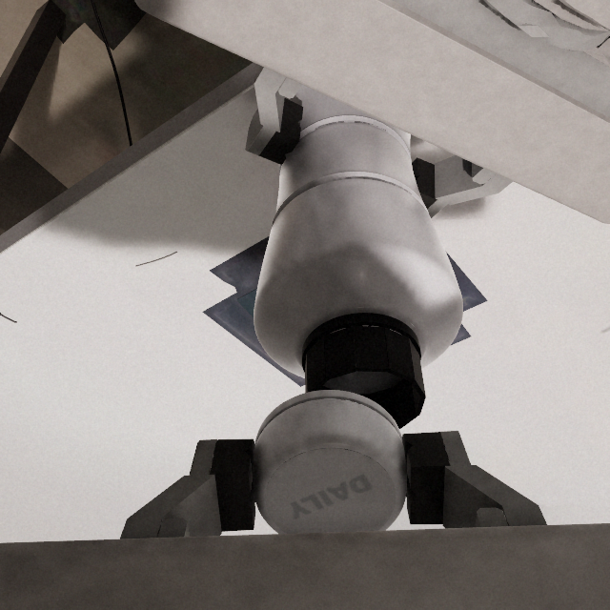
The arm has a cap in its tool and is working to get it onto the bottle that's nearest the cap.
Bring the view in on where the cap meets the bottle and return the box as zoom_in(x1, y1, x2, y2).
zoom_in(120, 240, 490, 610)
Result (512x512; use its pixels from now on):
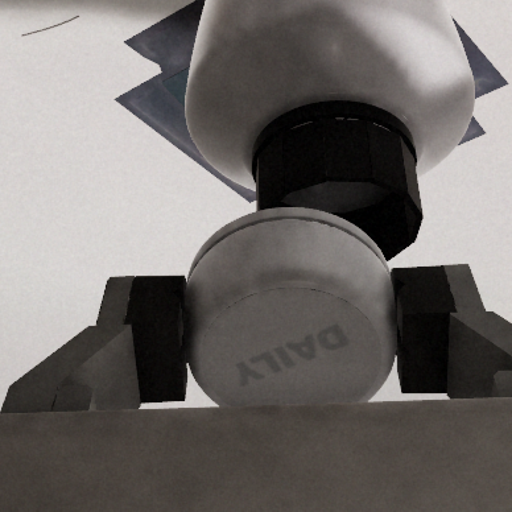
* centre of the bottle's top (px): [339, 227]
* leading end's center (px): [288, 289]
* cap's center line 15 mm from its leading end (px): [290, 343]
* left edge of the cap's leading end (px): [187, 295]
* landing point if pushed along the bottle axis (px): [286, 228]

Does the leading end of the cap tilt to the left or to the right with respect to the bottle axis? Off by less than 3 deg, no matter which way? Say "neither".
neither

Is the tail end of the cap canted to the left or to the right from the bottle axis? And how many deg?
0 deg

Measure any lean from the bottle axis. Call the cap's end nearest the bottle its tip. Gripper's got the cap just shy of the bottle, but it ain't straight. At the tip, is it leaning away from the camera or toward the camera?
Away
